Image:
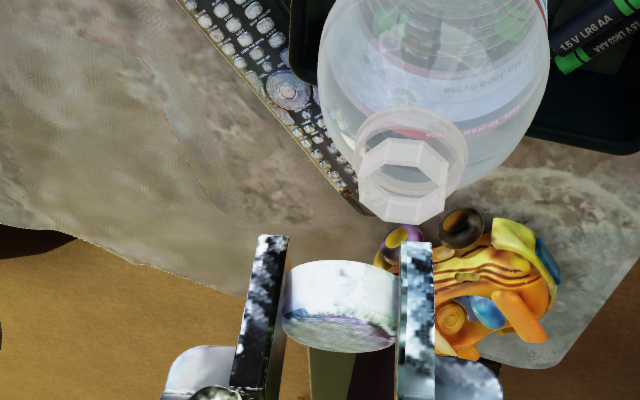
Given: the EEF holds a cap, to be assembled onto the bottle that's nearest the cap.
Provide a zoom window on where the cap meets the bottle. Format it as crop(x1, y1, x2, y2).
crop(260, 80, 520, 340)
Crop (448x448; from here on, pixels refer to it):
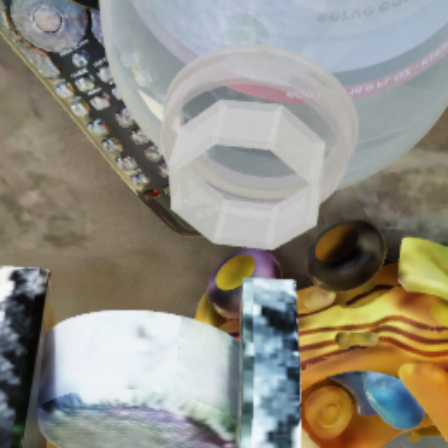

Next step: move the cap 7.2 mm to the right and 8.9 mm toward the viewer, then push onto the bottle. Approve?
No. Swing the cap's back end 9 degrees to the left and 13 degrees toward the viewer, pivoting on its leading end. Then make that move, and guide it straight on.
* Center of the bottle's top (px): (242, 195)
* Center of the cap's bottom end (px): (144, 356)
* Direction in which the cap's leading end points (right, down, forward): [0.10, -0.85, 0.52]
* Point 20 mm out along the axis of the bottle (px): (217, 306)
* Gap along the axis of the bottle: 23.6 mm
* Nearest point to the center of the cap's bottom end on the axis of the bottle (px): (211, 328)
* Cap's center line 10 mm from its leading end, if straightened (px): (126, 420)
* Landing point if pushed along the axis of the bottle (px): (180, 225)
